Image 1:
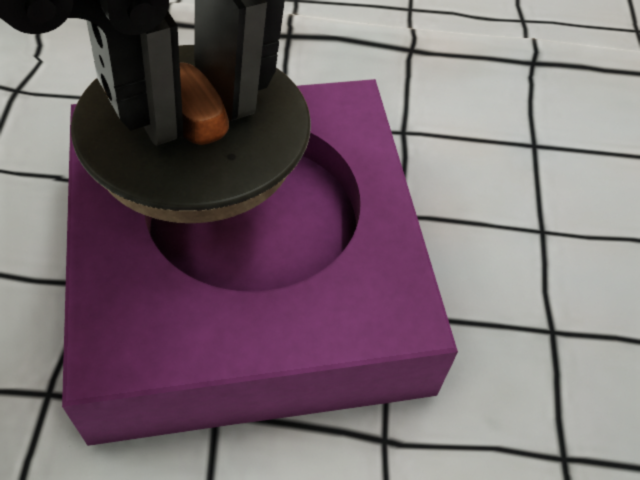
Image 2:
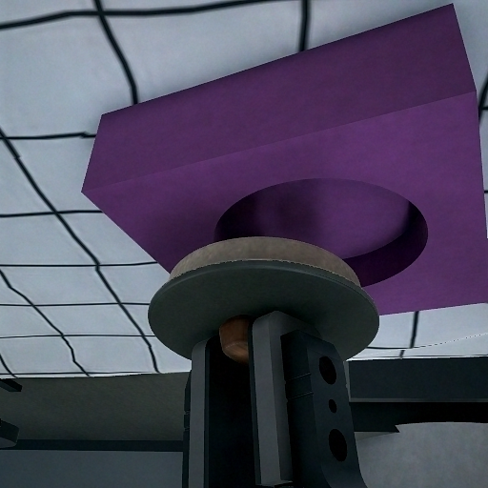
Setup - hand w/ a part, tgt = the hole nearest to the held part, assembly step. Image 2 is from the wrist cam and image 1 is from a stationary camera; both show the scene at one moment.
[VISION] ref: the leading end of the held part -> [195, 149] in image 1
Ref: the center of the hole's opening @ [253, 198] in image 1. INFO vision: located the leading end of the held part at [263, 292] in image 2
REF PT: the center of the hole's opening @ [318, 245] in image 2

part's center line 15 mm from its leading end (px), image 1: [192, 107]
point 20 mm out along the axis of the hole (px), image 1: [251, 151]
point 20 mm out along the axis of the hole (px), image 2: [320, 307]
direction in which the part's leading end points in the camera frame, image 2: [0.05, -0.81, 0.59]
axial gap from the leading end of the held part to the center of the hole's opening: 16.1 mm
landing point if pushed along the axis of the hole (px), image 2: [264, 243]
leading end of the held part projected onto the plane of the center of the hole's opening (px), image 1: [201, 186]
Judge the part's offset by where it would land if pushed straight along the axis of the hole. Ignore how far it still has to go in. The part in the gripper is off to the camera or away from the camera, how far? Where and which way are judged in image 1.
Away from the camera, 5.6 mm.
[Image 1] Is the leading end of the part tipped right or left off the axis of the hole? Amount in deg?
2° left
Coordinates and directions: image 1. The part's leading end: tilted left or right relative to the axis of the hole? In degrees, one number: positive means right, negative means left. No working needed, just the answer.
-2
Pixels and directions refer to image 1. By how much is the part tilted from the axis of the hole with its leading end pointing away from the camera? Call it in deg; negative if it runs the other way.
-4
